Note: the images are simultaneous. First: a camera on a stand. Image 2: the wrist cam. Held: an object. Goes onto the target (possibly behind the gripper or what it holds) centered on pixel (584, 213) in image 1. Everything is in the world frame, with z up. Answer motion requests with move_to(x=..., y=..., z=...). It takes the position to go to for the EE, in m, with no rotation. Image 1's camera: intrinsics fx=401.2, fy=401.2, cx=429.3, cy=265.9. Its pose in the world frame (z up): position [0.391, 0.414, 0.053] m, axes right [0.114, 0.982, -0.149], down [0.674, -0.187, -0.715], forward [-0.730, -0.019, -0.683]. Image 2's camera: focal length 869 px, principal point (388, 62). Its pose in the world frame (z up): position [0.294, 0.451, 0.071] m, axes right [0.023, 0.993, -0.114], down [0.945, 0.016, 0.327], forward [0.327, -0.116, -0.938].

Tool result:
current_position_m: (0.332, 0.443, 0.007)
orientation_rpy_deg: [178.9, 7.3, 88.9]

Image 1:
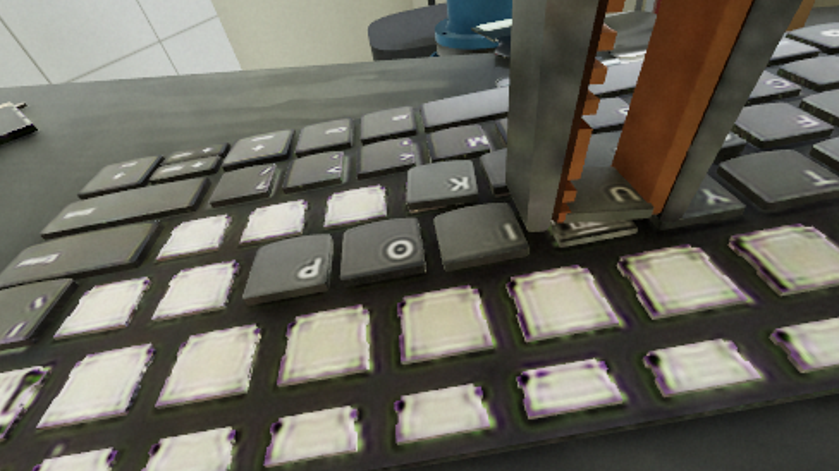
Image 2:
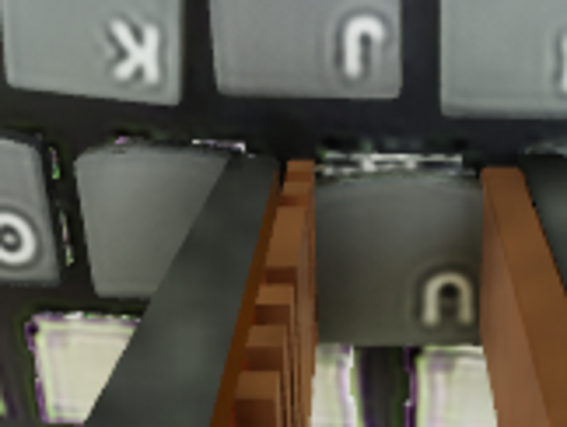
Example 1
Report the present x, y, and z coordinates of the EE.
(0.332, 0.443, 0.007)
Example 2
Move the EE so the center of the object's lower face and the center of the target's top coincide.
move_to(x=0.332, y=0.442, z=0.003)
